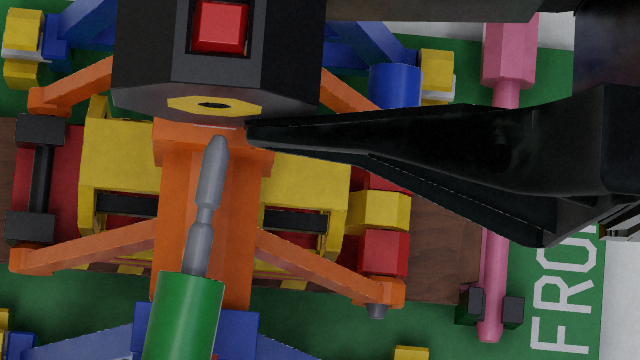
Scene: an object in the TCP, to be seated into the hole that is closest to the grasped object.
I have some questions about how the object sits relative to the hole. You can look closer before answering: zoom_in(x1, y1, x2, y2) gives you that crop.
zoom_in(90, 50, 330, 290)
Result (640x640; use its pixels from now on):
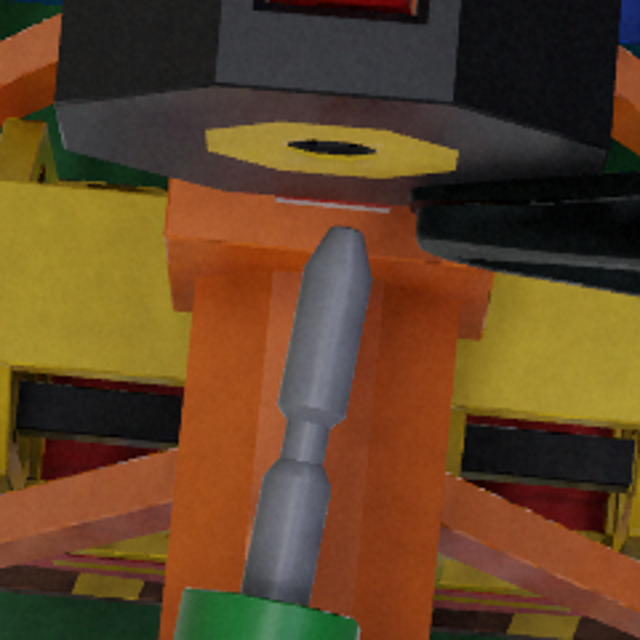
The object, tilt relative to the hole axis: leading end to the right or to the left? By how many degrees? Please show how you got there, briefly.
Leading end at (346, 228)
30 mm back along its center line: (280, 568)
If it were straight, that would be at (321, 573)
The difference has a component of 41.1 px to the left
At about 11.72 px/mm, that's 41.1 / 11.72 = 3.5 mm
Its rear end leans asin(3.5 / 30) = 7° that way, so its leading end points to the right
So: Right, 7°
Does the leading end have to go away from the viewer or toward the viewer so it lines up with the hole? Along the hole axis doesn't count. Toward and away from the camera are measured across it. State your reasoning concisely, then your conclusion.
Leading end at (346, 228), hole at (332, 149)
Gap along the axis ≈ 8.2 mm
Pushed straight in, it lands at (353, 135)
Its miss has a component of 15.6 px toward the viewer
Scale that way ≈ 2.21 px/mm
Offset = 15.6 / 2.21 = 7.1 mm
So: Away
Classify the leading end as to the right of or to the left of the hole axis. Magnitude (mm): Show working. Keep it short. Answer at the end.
Leading end at (346, 228), hole at (332, 149)
Gap along the axis ≈ 8.2 mm
Pushed straight in, it lands at (353, 135)
Its miss has a component of 20.4 px to the right
Scale that way ≈ 11.48 px/mm
Offset = 20.4 / 11.48 = 1.8 mm
So: Right, 1.8 mm
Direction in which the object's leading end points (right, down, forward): [0.18, -0.97, 0.14]
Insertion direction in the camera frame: [0.07, -0.99, 0.16]
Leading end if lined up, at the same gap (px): (325, 241)
